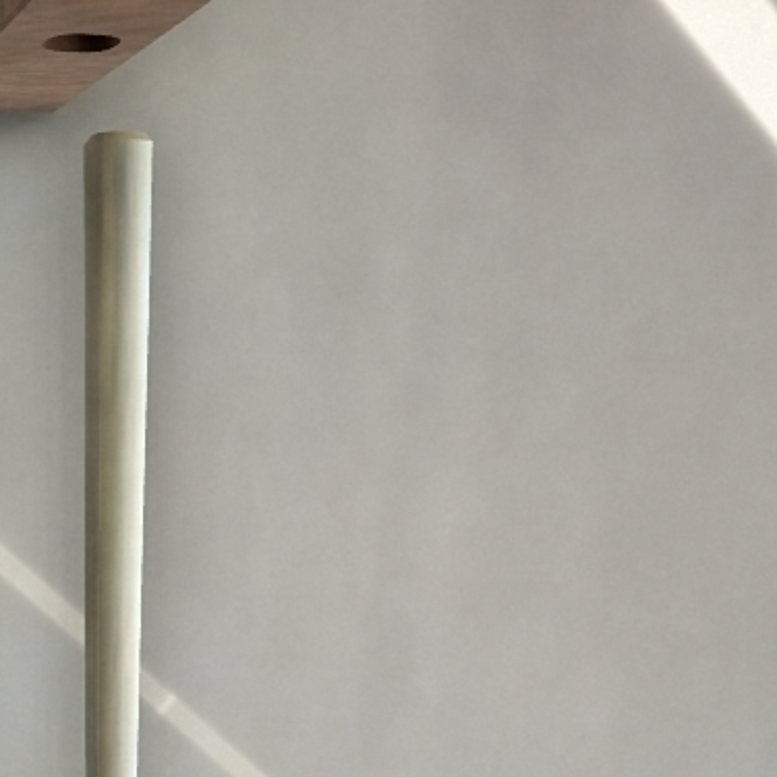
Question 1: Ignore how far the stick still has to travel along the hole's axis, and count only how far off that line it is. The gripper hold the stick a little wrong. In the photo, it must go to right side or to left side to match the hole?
Left side

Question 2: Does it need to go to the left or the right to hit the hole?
left

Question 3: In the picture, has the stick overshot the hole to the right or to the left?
It has overshot to the right.

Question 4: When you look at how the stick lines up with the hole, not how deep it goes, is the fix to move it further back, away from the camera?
No

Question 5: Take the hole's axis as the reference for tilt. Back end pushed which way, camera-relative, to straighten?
Toward the camera.

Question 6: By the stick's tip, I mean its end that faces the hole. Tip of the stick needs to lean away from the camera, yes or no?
Yes

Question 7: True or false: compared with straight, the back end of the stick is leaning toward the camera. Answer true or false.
false
